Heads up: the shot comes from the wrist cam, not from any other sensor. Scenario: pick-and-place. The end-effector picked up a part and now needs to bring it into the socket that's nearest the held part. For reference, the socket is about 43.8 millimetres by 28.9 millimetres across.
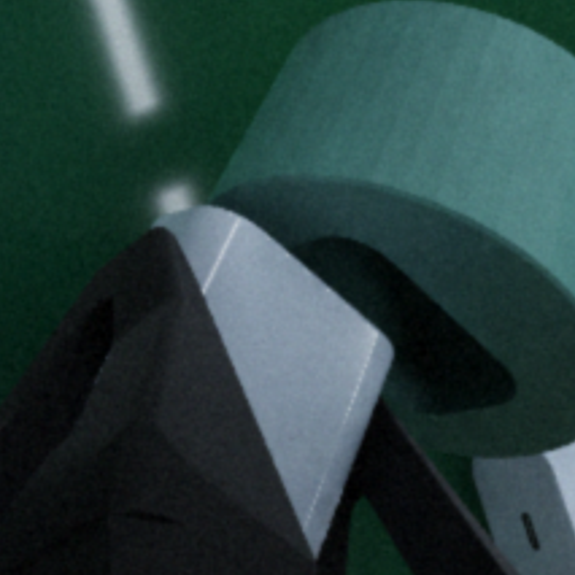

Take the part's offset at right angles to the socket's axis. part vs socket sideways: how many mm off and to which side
19.3 mm, left

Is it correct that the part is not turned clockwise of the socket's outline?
No

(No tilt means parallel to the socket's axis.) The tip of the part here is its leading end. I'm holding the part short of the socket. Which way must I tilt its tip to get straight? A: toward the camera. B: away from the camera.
B

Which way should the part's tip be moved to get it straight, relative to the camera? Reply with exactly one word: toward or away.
away

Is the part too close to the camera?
Yes.

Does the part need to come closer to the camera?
No.

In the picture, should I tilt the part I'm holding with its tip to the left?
Yes

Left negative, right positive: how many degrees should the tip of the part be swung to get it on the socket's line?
-2°
